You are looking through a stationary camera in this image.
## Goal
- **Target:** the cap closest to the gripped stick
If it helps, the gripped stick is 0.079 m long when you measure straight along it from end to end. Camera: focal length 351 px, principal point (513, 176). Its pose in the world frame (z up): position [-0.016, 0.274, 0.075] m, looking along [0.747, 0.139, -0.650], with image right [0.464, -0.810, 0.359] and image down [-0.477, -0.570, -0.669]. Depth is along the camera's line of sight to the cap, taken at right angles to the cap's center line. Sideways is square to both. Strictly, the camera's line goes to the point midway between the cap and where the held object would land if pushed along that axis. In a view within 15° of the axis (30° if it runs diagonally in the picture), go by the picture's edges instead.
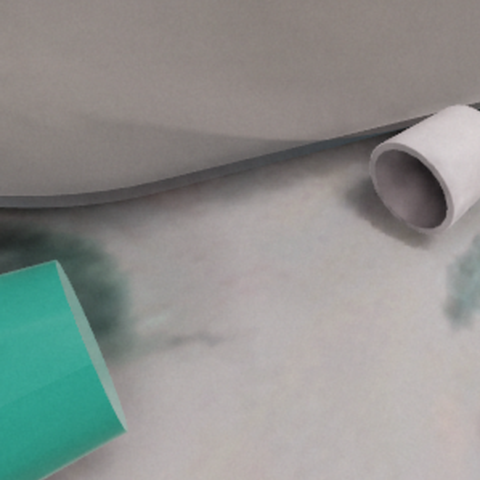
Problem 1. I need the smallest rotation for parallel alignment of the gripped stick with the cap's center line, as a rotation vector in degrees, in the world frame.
[0, -7, 13]
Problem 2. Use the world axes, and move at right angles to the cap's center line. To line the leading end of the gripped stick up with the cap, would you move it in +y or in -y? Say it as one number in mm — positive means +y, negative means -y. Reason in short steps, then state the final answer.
Move down in the image ≈ 7.1 mm, along [0.00, -0.89, -0.46]
Move away from the camera ≈ 7.8 mm, along [0.00, 0.46, -0.89]
y: 7.1 × -0.89 + 7.8 × 0.46 = -2.7 mm
=> -2.7
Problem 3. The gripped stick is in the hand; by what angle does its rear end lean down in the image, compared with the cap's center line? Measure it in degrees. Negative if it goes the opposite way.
-15
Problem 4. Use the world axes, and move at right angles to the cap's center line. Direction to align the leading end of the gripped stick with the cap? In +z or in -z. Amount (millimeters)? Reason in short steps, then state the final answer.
Move down in the image ≈ 7.1 mm, along [0.00, -0.89, -0.46]
Move away from the camera ≈ 7.8 mm, along [0.00, 0.46, -0.89]
z: 7.1 × -0.46 + 7.8 × -0.89 = -10.2 mm
=> -z, 10.2 mm
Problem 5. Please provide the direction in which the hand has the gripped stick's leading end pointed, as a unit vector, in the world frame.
[0.97, -0.22, -0.12]
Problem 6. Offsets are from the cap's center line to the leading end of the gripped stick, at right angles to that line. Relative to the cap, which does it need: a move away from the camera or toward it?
away
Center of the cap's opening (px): (409, 191)
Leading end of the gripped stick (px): (94, 344)
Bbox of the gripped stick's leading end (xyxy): [56, 260, 130, 429]
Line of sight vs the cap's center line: 56°
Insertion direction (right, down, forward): [0.46, -0.48, 0.75]
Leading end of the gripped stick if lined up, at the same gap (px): (143, 388)
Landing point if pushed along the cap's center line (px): (407, 152)
